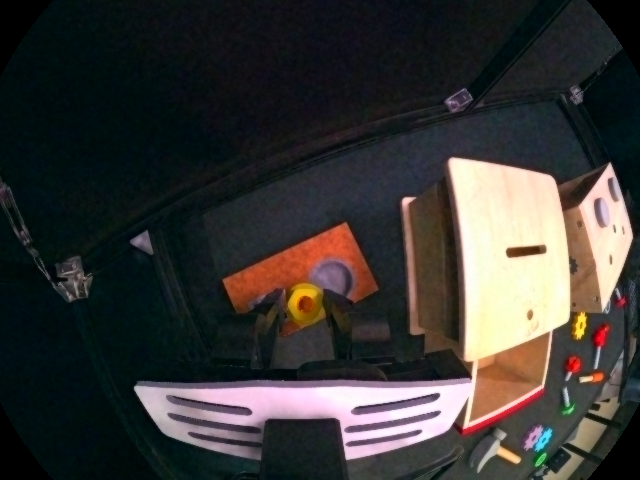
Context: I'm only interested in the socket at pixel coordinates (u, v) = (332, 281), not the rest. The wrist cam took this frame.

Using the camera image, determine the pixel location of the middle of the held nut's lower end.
(305, 304)
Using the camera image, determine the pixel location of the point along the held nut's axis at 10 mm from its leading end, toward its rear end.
(305, 304)
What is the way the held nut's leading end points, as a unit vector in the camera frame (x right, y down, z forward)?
[-0.06, 0.25, 0.97]
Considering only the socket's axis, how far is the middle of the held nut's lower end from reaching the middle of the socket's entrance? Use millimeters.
Unclear when looking along the axis: probably 7 to 31 mm. A side view would help.
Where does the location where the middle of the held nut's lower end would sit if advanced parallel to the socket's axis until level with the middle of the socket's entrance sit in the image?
(305, 301)
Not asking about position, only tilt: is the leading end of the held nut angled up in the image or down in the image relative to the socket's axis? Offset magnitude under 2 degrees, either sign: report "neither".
down
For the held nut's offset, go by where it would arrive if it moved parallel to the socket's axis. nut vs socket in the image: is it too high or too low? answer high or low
low
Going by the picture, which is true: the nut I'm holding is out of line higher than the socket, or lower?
lower
